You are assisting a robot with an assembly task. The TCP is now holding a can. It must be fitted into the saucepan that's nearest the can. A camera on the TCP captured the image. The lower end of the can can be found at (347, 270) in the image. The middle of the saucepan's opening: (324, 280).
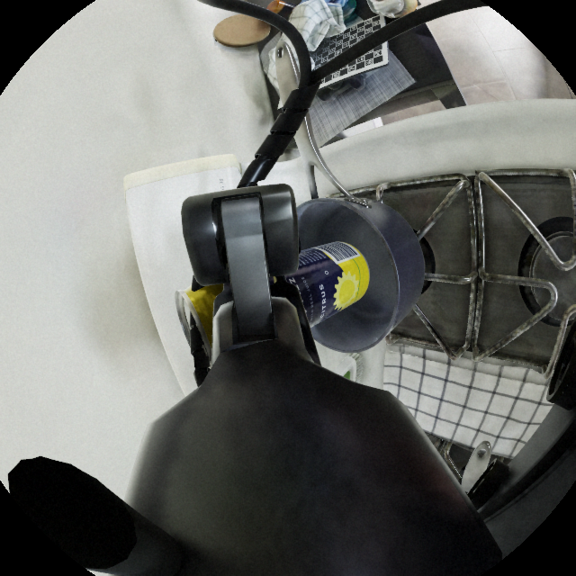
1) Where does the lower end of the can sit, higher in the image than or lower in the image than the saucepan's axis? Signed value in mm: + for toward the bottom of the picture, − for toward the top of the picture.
-0.4
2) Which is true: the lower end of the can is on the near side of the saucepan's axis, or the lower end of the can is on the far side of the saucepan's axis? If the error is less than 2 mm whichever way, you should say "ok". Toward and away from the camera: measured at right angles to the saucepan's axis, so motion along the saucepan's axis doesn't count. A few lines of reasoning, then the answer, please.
Leading end at (347, 270), saucepan at (324, 280)
Gap along the axis ≈ 1.4 mm
Pushed straight in, it lands at (348, 270)
Its miss has a component of 25.7 px to the near side
Scale that way ≈ 0.75 px/mm
Offset = 25.7 / 0.75 = 34.3 mm
Final answer: Near side
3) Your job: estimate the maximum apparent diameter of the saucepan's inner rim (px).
154 px
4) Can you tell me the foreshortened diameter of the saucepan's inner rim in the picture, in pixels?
111 px
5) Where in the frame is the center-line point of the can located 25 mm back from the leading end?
(330, 277)
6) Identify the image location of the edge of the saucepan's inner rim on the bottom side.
(352, 350)
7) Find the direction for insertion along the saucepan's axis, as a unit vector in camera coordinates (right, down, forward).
[0.76, -0.29, 0.58]
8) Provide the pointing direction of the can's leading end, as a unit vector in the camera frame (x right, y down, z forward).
[0.76, -0.29, 0.58]
